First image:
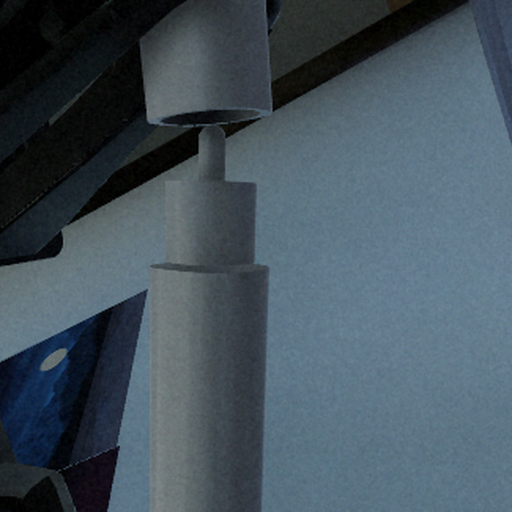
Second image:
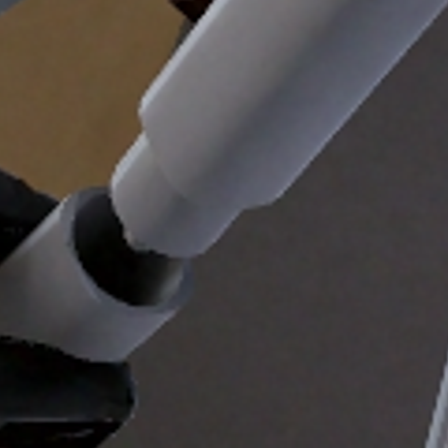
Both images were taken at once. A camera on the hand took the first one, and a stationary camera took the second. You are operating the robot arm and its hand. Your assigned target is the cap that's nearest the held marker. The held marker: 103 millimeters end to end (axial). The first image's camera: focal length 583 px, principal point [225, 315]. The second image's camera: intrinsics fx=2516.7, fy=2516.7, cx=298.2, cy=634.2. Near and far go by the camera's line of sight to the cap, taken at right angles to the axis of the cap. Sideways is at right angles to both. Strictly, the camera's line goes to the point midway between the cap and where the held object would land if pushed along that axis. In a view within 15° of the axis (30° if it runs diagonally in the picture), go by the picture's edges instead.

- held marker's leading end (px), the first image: [212, 124]
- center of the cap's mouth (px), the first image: [210, 117]
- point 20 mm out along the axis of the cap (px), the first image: [224, 294]
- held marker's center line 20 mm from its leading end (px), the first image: [209, 303]
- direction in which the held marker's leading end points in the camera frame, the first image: [0.02, -0.98, -0.19]
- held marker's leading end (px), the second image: [135, 243]
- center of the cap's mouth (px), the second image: [128, 249]
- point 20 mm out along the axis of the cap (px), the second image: [251, 134]
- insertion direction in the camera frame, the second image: [-0.55, 0.35, 0.76]
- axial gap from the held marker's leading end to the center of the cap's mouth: 0.0008 m
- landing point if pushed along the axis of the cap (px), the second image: [130, 247]
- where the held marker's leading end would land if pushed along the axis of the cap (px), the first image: [211, 117]
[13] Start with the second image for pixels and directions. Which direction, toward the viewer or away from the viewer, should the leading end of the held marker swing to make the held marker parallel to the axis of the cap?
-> toward
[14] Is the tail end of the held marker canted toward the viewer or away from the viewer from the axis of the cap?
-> toward
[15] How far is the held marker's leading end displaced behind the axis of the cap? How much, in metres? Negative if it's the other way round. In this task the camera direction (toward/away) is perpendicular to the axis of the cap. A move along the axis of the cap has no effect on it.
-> 0.0004
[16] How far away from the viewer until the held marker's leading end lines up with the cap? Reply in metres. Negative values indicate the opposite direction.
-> -0.0004
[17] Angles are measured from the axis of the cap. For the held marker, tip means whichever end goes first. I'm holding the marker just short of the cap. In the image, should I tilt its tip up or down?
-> Up
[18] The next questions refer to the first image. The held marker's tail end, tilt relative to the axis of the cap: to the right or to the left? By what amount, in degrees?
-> 5.7° left
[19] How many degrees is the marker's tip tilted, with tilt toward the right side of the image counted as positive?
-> 5.7°
